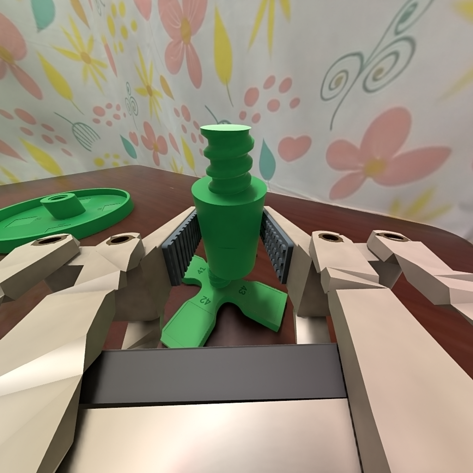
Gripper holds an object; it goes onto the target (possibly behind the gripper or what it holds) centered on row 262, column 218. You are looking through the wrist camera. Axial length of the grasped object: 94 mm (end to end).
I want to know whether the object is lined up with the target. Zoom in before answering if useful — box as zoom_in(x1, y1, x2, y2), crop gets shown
zoom_in(170, 180, 310, 320)
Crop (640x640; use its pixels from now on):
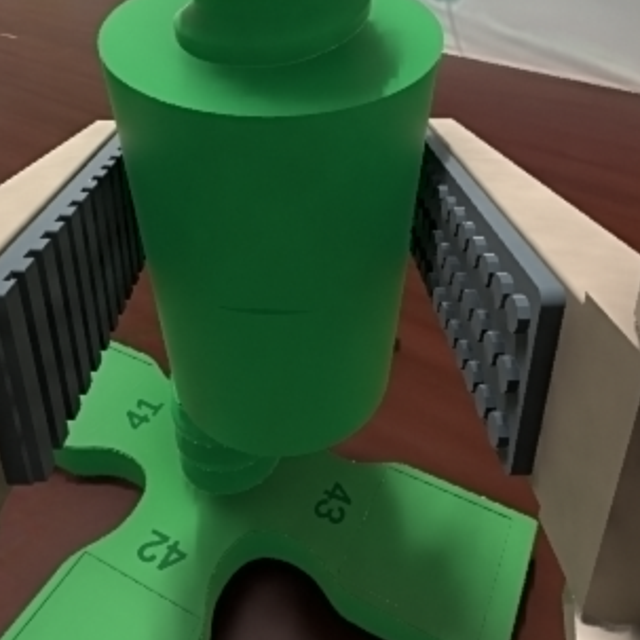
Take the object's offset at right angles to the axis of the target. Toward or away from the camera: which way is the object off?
Toward the camera
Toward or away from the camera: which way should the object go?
Away from the camera
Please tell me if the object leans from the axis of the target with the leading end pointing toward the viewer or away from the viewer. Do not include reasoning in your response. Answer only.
Away
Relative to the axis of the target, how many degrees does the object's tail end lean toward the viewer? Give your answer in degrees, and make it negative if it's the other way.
6
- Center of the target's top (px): (222, 375)
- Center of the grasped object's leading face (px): (281, 358)
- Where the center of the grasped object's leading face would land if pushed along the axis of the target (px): (282, 383)
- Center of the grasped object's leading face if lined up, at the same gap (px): (220, 350)
